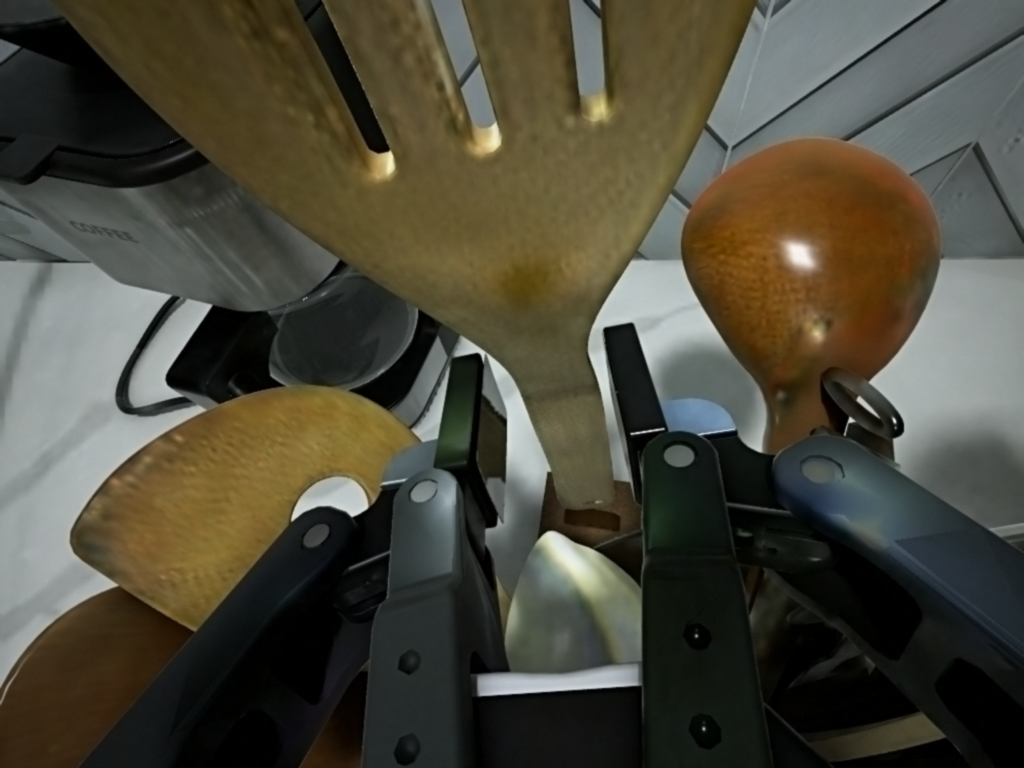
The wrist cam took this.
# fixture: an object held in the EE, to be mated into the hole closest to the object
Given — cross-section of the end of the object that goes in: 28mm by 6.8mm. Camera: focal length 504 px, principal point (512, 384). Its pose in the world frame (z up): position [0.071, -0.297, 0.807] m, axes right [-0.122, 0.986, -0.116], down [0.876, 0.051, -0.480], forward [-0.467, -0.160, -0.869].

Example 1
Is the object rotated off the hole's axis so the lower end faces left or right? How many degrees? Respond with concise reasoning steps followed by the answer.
Lower end at (590, 503)
50 mm back along its center line: (583, 483)
If it were straight, that would be at (592, 474)
The difference has a component of 9.4 px left
At about 2.19 px/mm, that's 9.4 / 2.19 = 4.3 mm
Its upper end leans asin(4.3 / 50) = 5° that way, so its lower end points right
Answer: Right, 5°
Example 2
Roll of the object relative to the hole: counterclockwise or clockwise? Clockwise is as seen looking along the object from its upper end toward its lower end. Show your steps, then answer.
Across its lower end, its midline runs from (576, 505) to (603, 501)
Matched to the hole, that would run from (576, 501) to (603, 505)
So it's rolled about 14° counterclockwise
Answer: Counterclockwise
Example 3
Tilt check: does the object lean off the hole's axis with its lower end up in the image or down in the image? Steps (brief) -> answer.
Lower end at (590, 503)
50 mm back along its center line: (583, 483)
If it were straight, that would be at (592, 474)
The difference has a component of 8.9 px down in the image
At about 2.1 px/mm, that's 8.9 / 2.1 = 4.2 mm
Its upper end leans asin(4.2 / 50) = 5° that way, so its lower end points up in the image
Answer: Up
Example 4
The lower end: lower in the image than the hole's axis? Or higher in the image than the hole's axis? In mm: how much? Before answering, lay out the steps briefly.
Lower end at (590, 503), hole at (592, 518)
Gap along the axis ≈ 14.1 mm
Pushed straight in, it lands at (589, 510)
Its miss has a component of 7.9 px up in the image
Scale that way ≈ 1.76 px/mm
Offset = 7.9 / 1.76 = 4.5 mm
Answer: Higher, 4.5 mm
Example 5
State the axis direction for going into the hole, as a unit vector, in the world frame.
[0.00, 0.00, -1.00]
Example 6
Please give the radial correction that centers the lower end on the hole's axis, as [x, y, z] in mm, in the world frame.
[4.3, 1.5, 0.0]
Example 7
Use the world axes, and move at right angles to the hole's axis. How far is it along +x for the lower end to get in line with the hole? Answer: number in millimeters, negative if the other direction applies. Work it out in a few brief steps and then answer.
Move right ≈ 1.0 mm, along [-0.12, 0.99, 0.00]
Move down in the image ≈ 4.5 mm, along [0.99, 0.12, 0.00]
x: 1.0 × -0.12 + 4.5 × 0.99 = 4.3 mm
Answer: +4.3
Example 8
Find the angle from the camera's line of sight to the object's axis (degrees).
11°
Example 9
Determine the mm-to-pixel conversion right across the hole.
1.8
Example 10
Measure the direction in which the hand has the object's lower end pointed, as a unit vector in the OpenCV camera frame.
[0.20, 0.40, 0.90]
